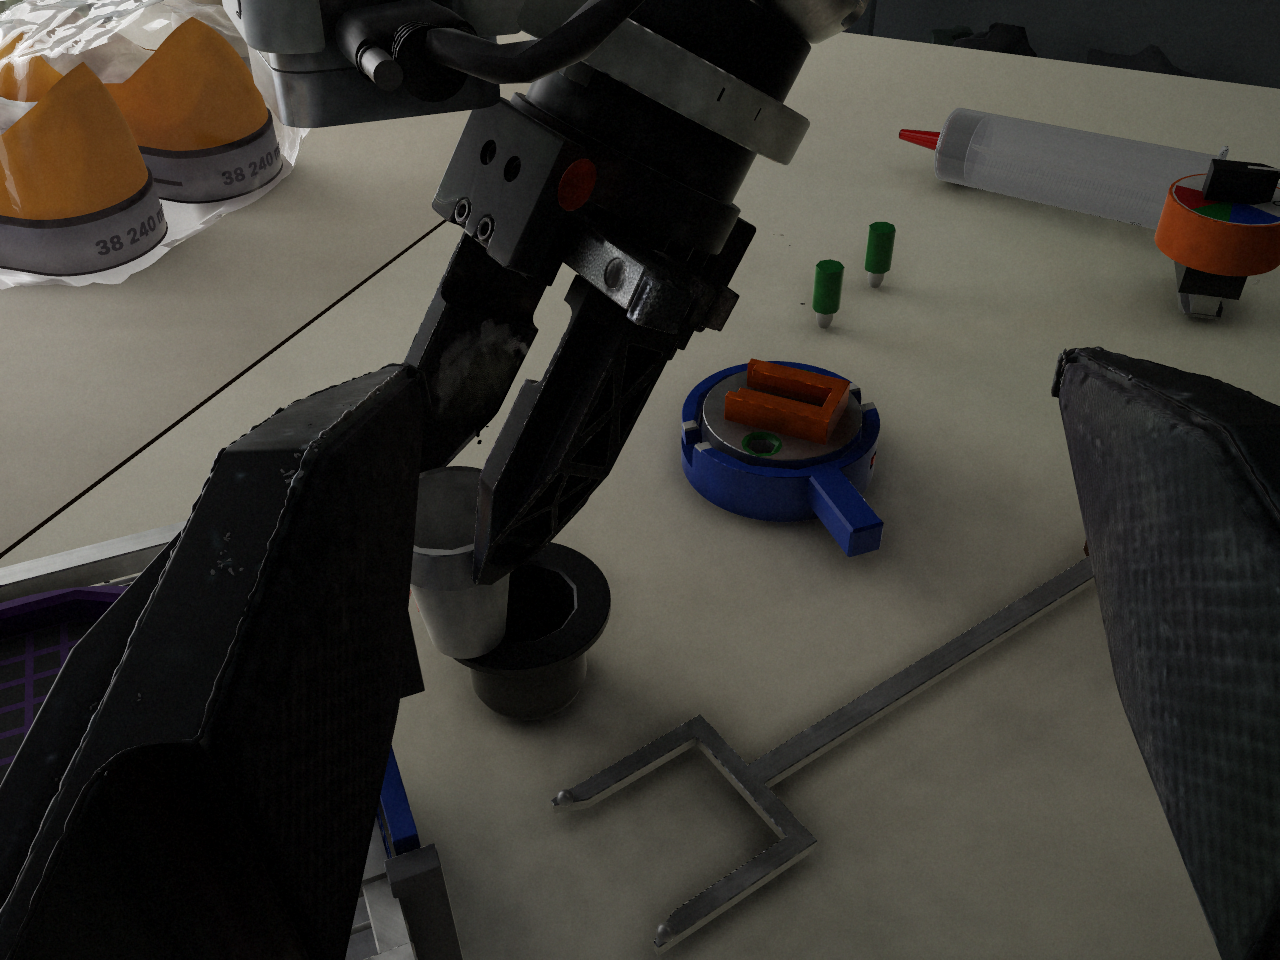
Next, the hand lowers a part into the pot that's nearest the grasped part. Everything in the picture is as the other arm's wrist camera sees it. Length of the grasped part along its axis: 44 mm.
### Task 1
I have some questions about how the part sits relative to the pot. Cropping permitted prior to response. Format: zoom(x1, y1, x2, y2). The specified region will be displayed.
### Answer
zoom(260, 400, 660, 800)
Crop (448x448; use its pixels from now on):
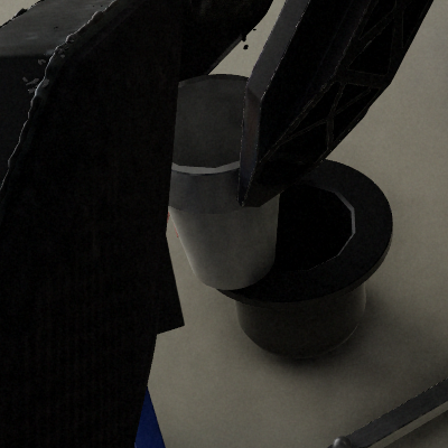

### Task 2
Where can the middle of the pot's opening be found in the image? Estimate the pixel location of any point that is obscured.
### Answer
(291, 224)

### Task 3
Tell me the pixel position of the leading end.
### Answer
(233, 258)

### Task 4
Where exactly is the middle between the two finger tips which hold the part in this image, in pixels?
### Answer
(217, 157)

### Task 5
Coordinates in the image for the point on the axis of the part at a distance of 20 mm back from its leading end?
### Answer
(224, 199)

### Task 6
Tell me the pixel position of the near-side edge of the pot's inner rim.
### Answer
(299, 269)

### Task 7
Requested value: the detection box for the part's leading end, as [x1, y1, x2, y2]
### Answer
[190, 227, 275, 291]

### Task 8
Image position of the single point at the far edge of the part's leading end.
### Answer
(229, 227)

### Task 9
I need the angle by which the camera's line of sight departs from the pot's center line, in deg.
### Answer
45

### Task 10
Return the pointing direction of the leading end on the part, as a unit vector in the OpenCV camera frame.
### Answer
[0.00, 0.76, 0.65]

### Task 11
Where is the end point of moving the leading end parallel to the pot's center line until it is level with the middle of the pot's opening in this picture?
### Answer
(233, 261)

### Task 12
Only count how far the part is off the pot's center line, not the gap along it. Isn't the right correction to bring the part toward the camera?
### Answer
No

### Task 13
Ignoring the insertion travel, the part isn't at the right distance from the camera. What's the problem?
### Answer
It's too close to the camera.

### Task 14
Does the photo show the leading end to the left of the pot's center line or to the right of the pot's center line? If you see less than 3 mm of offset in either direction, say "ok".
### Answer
Left

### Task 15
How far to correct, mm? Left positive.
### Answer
-15.1 mm

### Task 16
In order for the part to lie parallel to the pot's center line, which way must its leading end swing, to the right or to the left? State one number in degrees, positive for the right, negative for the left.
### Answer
0
